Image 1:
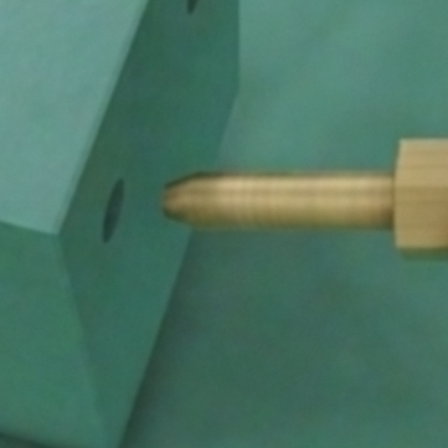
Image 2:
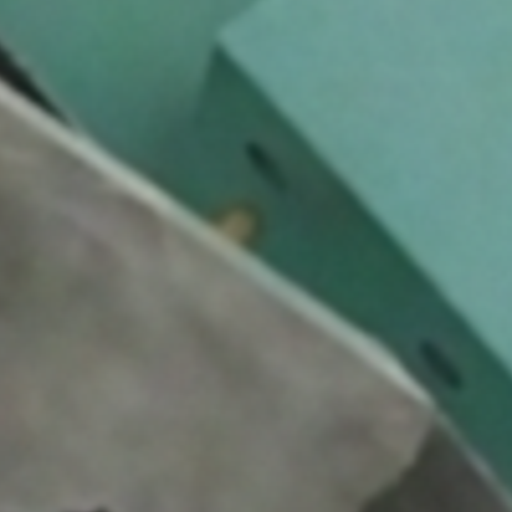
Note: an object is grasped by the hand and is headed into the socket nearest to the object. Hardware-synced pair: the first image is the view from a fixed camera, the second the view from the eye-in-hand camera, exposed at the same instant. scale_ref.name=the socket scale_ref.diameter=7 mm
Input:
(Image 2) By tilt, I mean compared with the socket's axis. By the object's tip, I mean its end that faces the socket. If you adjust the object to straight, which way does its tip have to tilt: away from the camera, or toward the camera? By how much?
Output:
Toward the camera, 15 degrees
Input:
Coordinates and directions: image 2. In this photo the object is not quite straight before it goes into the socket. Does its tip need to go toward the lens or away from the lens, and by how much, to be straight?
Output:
Toward the lens, 15°
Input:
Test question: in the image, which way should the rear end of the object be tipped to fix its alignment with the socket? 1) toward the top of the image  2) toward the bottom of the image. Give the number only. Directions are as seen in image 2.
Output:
1
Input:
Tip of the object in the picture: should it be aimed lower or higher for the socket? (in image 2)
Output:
lower
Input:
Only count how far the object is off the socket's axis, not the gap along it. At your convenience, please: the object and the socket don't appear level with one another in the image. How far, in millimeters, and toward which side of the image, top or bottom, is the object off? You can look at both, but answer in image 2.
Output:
Toward the bottom, 2.9 mm
